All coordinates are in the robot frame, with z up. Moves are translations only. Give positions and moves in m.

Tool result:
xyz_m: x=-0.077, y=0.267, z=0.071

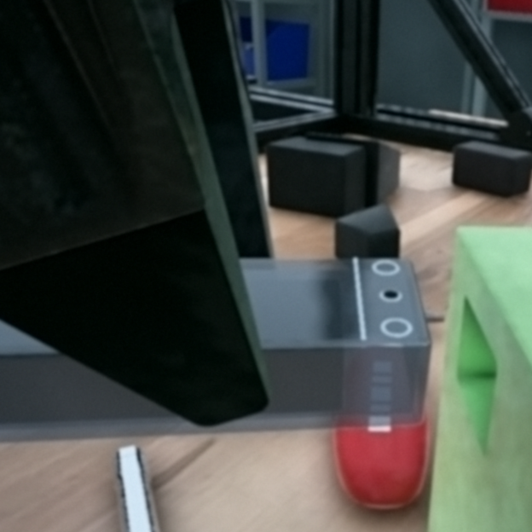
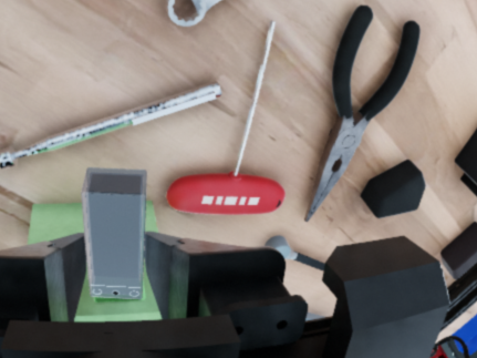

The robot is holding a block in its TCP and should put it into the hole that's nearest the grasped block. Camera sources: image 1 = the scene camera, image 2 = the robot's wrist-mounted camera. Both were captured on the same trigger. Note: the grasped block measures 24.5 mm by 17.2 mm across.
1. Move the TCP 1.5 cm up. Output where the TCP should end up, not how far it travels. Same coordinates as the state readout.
x=-0.077, y=0.267, z=0.086
